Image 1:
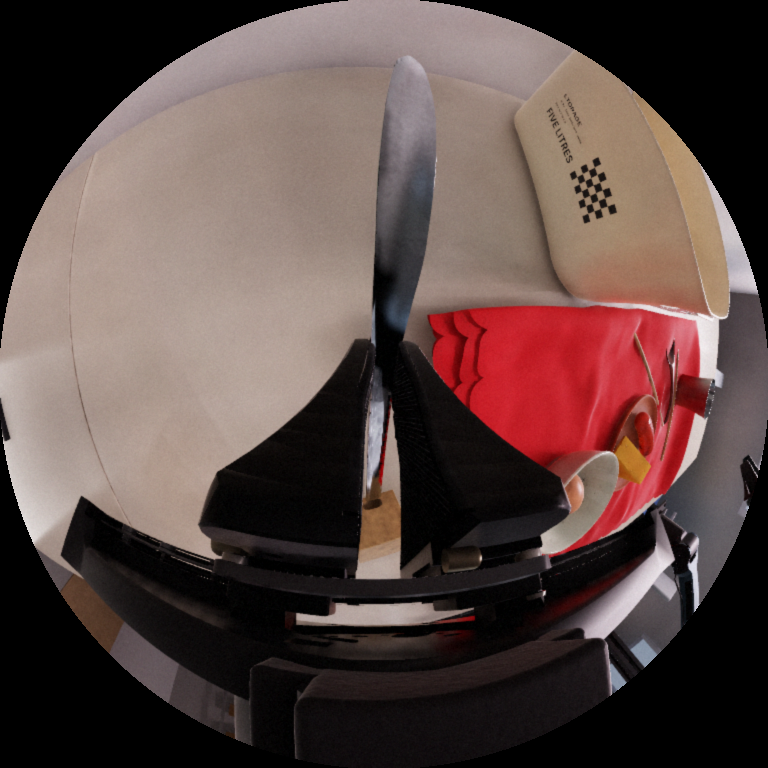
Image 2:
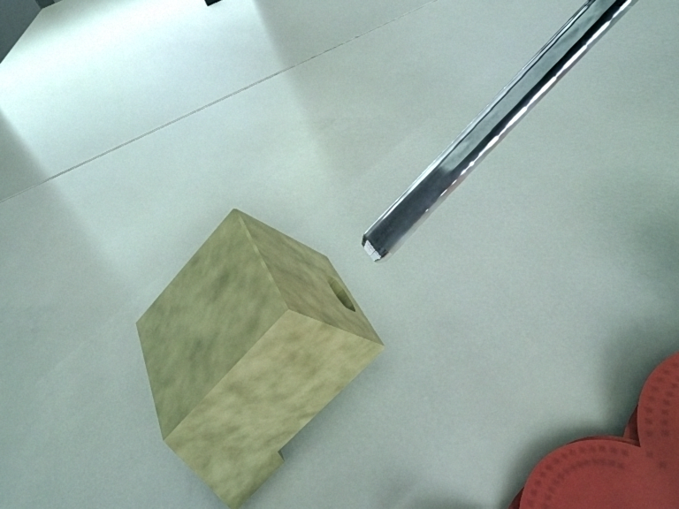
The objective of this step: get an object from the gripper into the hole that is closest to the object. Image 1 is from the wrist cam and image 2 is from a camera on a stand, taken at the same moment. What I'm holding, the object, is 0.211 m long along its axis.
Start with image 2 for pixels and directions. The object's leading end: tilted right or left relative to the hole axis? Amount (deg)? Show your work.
Leading end at (369, 253)
50 mm back along its center line: (509, 108)
If it were straight, that would be at (509, 108)
The difference has a component of 0.2 px right
At about 4.12 px/mm, that's 0.2 / 4.12 = 0.0 mm
Its rear end leans asin(0.0 / 50) = 0° that way
Final answer: 0 deg

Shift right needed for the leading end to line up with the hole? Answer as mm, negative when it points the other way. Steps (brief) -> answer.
Leading end at (369, 253), hole at (339, 292)
Gap along the axis ≈ 13.8 mm
Pushed straight in, it lands at (334, 288)
Its miss has a component of 6.1 px left
Scale that way ≈ 3.66 px/mm
Offset = 6.1 / 3.66 = 1.7 mm
Final answer: 1.7

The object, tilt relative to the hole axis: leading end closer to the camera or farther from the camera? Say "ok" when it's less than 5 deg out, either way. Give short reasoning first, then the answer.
If it were straight, the object would be seen about 78° from end-on
It's seen about 78° from end-on
Its rear end leans 78 - 78 = 0°
Final answer: ok
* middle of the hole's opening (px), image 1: (372, 504)
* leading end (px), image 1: (372, 498)
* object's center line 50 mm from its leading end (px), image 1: (376, 457)
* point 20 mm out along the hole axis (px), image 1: (373, 491)
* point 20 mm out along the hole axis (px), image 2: (390, 240)
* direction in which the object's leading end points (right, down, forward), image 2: [-0.67, 0.70, 0.25]
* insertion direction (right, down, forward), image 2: [-0.67, 0.70, 0.24]
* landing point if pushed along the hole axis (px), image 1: (372, 506)

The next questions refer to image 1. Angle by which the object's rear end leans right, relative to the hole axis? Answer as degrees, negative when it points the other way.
1

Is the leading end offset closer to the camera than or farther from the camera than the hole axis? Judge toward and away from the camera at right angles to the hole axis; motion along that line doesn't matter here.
closer
